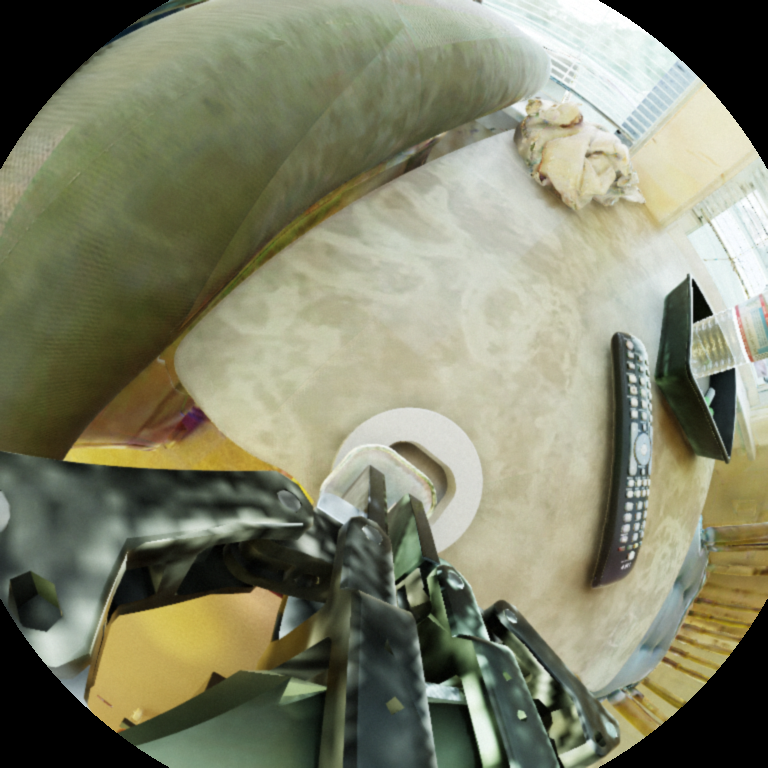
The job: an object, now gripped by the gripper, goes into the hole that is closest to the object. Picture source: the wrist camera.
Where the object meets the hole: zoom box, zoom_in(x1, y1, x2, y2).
zoom_in(240, 330, 530, 620)
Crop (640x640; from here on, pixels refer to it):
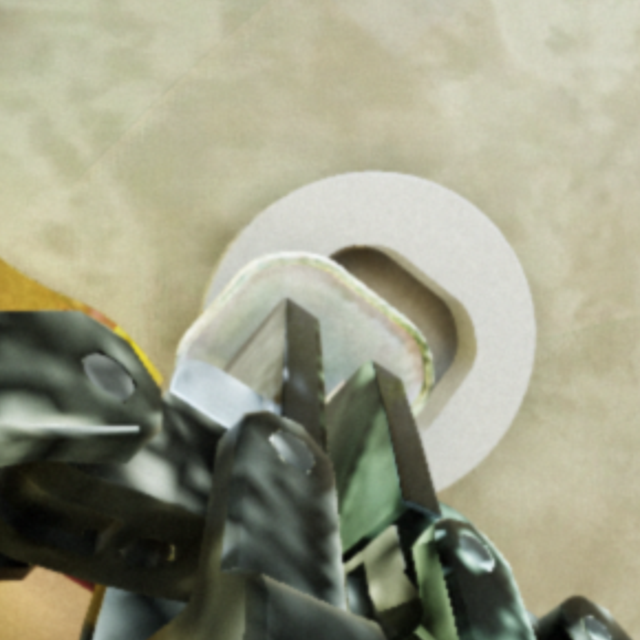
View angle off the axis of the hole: 17°
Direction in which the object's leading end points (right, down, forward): [-0.12, -0.03, 0.99]
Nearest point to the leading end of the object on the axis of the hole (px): (422, 367)
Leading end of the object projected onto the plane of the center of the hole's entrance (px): (283, 348)
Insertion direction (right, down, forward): [-0.18, 0.20, 0.96]
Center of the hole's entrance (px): (378, 347)
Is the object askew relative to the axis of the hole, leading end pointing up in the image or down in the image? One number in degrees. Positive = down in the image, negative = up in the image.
-13
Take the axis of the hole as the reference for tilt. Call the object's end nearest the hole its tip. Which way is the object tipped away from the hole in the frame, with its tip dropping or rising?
rising
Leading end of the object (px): (305, 371)
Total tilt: 14°
